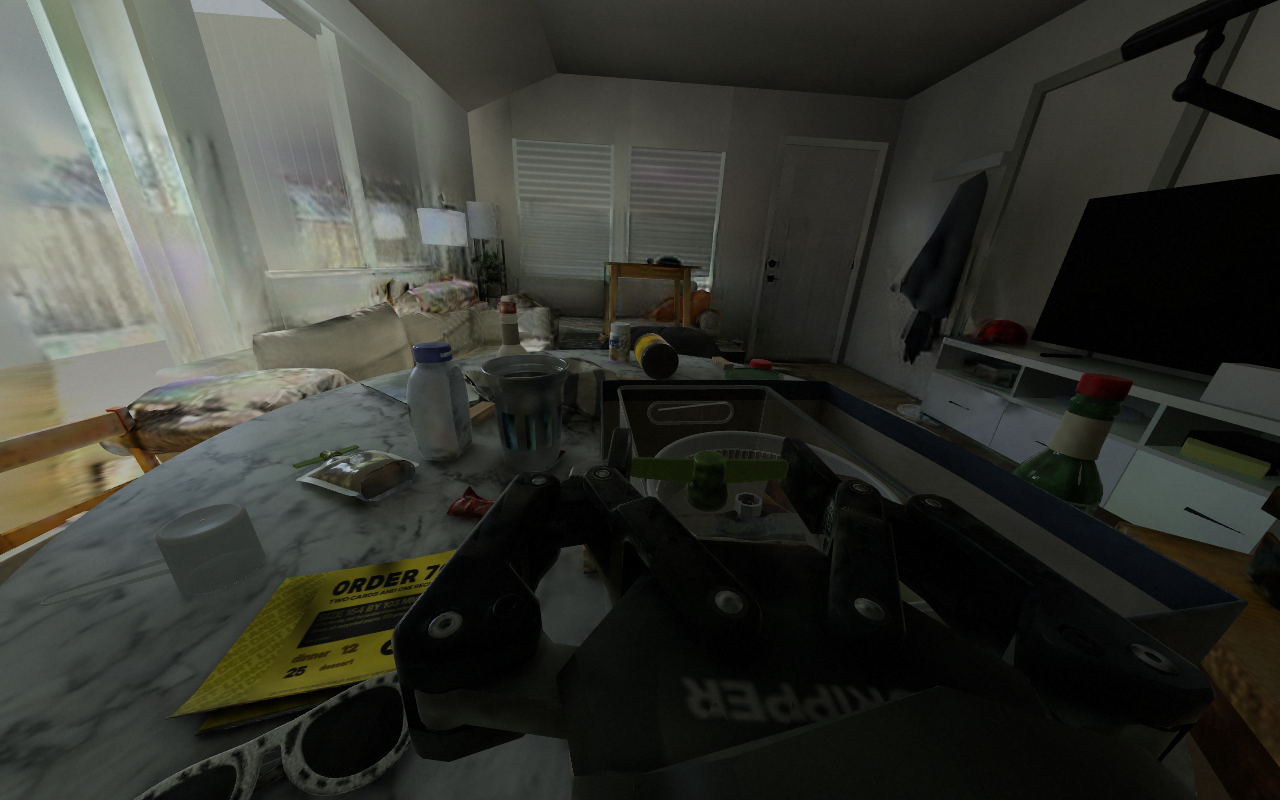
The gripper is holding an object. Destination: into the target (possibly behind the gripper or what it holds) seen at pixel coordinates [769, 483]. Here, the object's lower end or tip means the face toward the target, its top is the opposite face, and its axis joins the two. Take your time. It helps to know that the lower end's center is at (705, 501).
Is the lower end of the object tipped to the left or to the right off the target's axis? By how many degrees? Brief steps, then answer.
Lower end at (705, 501)
20 mm back along its center line: (709, 461)
If it were straight, that would be at (710, 460)
The difference has a component of 1.0 px to the left
At about 2.48 px/mm, that's 1.0 / 2.48 = 0.4 mm
Its top leans asin(0.4 / 20) = 1° that way, so its lower end points to the right
So: Right, 1°
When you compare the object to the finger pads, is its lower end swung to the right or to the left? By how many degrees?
Right, 3°
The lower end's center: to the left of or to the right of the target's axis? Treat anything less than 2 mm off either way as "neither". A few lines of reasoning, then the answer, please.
Lower end at (705, 501), target at (769, 483)
Gap along the axis ≈ 0.2 mm
Pushed straight in, it lands at (705, 501)
Its miss has a component of 59.8 px to the left
Scale that way ≈ 2.32 px/mm
Offset = 59.8 / 2.32 = 25.8 mm
So: Left
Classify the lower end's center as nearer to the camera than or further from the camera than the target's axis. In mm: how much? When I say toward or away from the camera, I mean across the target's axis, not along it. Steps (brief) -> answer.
Lower end at (705, 501), target at (769, 483)
Gap along the axis ≈ 0.2 mm
Pushed straight in, it lands at (705, 501)
Its miss has a component of 31.8 px nearer to the camera
Scale that way ≈ 1.21 px/mm
Offset = 31.8 / 1.21 = 26.3 mm
So: Nearer, 26.3 mm
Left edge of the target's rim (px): (657, 459)
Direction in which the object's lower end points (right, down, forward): [-0.02, 0.93, 0.37]
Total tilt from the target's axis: 2°
